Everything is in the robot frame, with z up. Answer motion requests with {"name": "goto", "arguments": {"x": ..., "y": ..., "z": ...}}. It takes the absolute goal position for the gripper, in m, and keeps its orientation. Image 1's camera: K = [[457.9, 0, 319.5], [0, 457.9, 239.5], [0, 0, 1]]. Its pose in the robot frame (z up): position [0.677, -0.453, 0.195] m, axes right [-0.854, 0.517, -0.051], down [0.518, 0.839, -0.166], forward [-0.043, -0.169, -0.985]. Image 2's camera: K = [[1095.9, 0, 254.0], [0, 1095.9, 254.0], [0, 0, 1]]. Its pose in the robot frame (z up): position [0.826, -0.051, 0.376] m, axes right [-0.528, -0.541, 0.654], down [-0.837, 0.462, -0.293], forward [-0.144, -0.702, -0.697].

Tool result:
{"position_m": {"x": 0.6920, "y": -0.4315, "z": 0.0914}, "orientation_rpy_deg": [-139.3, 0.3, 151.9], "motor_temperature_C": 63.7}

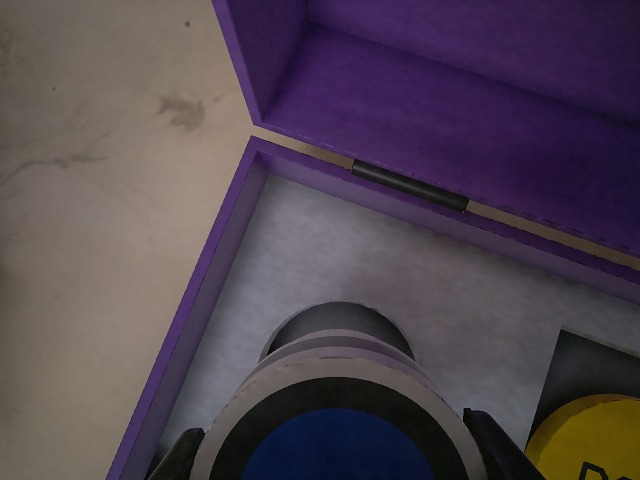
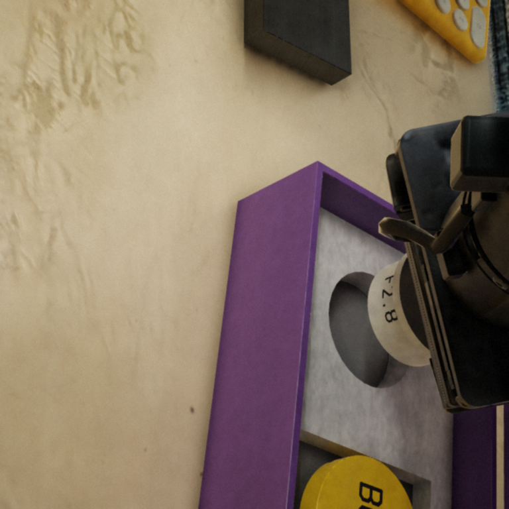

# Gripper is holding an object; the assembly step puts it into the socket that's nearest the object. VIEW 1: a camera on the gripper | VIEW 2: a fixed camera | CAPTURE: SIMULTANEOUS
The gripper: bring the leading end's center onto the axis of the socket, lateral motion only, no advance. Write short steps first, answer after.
Now at {"x": 0.6920, "y": -0.4315, "z": 0.0914}
Move by {"x": -0.0024, "y": -0.0038, "z": 0.0000}
x: 0.6920 - 0.0024 = 0.6896
y: -0.4315 - 0.0038 = -0.4353
z: 0.0914 + 0.0000 = 0.0914
=> {"name": "goto", "arguments": {"x": 0.6896, "y": -0.4353, "z": 0.0914}}
